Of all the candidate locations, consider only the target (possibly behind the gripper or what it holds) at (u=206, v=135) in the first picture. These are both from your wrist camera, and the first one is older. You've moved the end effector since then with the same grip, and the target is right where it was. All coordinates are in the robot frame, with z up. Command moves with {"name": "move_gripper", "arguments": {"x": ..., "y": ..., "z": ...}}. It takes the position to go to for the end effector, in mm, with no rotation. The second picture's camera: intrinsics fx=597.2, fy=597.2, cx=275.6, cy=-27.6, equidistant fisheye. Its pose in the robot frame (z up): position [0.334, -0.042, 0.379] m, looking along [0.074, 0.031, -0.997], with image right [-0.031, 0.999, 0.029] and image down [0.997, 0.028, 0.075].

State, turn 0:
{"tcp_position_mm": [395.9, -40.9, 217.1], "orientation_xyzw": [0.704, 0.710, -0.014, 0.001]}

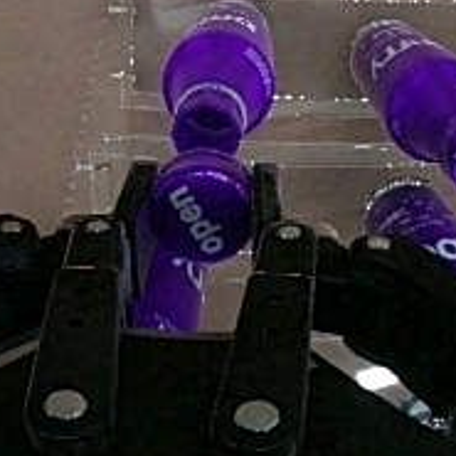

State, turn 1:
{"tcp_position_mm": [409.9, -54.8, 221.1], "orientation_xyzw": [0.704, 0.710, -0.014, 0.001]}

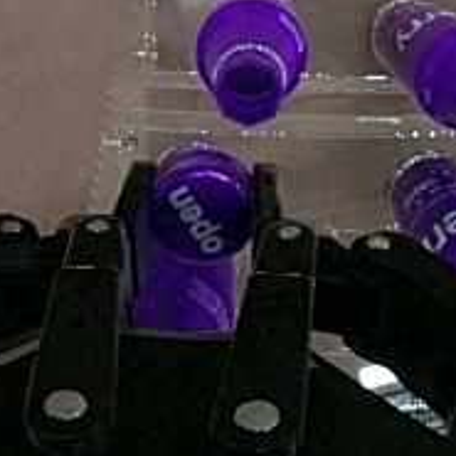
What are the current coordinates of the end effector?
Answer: [409.9, -54.8, 221.1]
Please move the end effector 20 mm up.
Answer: {"name": "move_gripper", "arguments": {"x": 409.9, "y": -54.8, "z": 241.1}}
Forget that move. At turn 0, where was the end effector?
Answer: [395.9, -40.9, 217.1]
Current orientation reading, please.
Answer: [0.704, 0.710, -0.014, 0.001]
